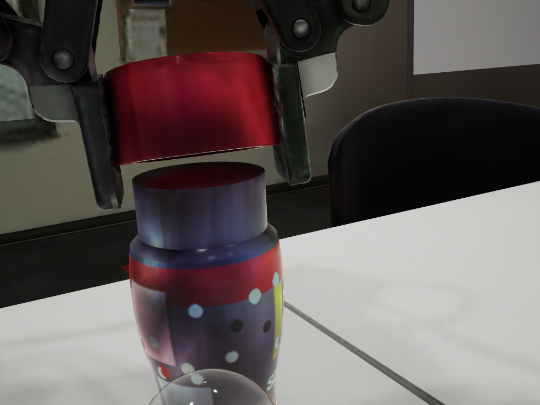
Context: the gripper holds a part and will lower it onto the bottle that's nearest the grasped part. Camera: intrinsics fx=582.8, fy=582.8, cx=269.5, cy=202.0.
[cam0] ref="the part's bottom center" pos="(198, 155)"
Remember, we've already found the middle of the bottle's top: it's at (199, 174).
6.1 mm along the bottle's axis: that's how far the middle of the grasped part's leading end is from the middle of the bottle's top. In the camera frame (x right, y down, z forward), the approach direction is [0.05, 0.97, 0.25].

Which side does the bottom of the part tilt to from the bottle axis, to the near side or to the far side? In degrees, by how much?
10° to the near side
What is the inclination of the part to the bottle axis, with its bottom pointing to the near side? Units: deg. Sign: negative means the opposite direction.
10
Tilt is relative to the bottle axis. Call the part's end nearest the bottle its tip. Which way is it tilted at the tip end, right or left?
right
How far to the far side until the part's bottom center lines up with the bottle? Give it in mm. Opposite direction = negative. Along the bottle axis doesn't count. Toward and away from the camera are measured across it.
0.3
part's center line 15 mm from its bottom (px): (191, 107)
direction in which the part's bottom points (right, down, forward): [0.13, 0.99, 0.08]
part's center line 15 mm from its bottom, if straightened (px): (194, 107)
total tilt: 11°
